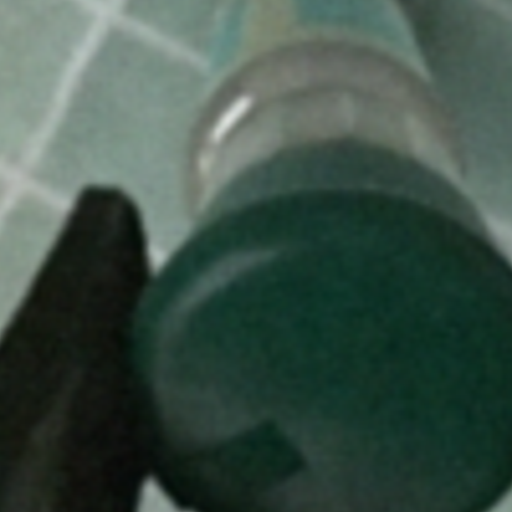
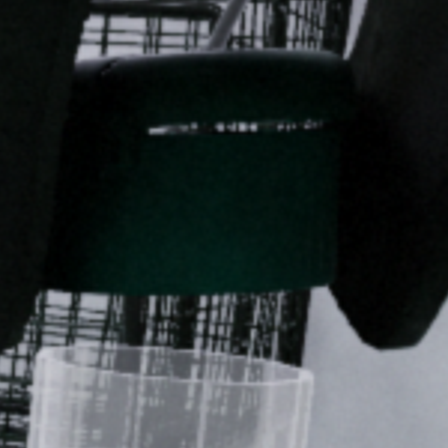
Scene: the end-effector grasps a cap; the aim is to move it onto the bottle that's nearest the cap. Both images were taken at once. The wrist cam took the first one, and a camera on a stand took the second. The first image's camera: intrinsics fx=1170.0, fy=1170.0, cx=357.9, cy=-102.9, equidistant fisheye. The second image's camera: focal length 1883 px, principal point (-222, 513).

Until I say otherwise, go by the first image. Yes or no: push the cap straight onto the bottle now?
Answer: No. Tilt the cap's back end 5° right, pivoting on its leading end. Then slide it straight on.
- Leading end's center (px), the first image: (341, 295)
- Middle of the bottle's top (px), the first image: (337, 259)
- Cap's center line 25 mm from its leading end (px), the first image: (329, 420)
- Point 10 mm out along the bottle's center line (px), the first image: (342, 299)
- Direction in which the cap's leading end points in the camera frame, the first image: [0.02, -0.09, 1.00]
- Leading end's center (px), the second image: (180, 284)
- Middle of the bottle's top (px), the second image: (172, 362)
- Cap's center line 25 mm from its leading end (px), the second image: (183, 55)
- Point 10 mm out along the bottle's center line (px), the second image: (181, 274)
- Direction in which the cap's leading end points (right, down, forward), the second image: [0.03, 0.98, 0.19]
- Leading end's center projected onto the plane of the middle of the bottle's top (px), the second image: (172, 362)
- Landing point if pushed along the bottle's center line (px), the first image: (337, 260)

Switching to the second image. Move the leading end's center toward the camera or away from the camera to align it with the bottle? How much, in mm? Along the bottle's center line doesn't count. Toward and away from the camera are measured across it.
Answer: 0 mm
